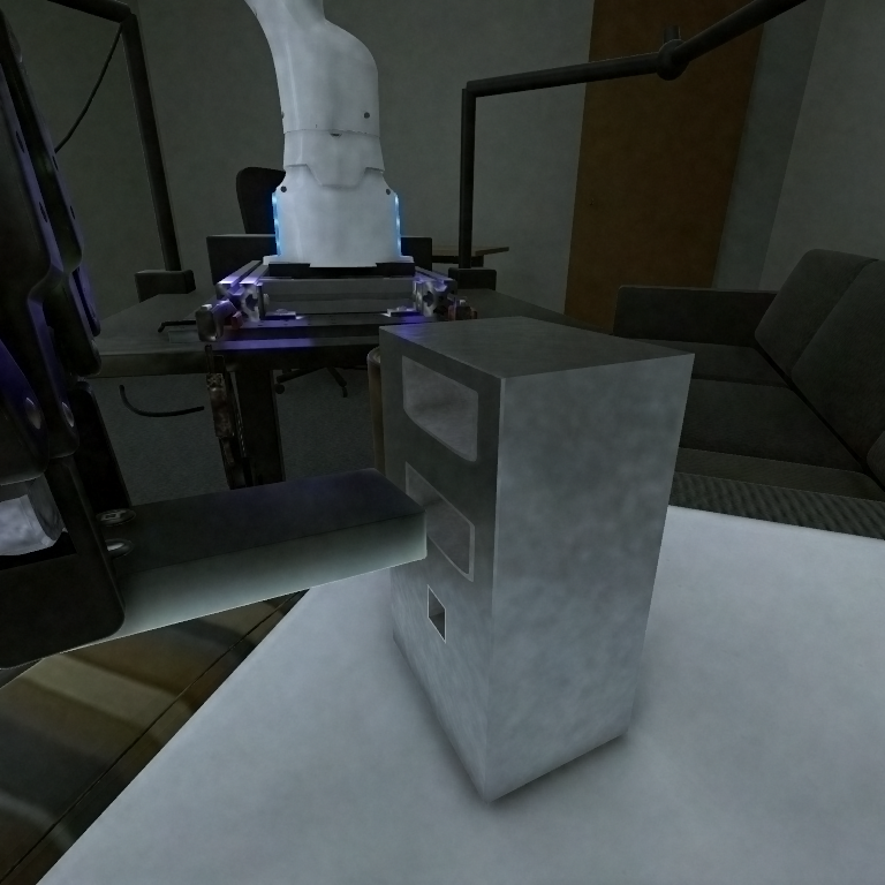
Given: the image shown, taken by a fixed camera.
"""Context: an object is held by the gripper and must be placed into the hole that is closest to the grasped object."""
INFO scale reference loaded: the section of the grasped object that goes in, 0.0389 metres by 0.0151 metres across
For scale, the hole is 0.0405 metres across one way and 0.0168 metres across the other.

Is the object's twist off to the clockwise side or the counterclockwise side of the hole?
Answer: counterclockwise

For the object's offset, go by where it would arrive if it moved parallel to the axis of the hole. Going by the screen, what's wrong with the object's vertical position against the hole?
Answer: It's high

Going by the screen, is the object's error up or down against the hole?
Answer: The error is up on the screen.

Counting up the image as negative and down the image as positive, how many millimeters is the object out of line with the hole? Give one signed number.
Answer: -4.5 mm

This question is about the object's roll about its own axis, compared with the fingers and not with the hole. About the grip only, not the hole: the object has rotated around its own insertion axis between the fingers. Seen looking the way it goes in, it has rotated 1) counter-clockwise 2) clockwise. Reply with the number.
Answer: 1

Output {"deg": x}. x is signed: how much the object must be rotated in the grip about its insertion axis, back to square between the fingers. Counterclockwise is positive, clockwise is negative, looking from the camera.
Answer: {"deg": -6}

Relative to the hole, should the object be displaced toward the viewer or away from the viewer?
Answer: Toward the viewer

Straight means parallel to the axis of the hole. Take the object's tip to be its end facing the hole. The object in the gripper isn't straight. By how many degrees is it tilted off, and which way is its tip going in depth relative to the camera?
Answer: 3°, tip away from the camera

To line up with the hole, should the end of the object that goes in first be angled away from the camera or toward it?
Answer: toward
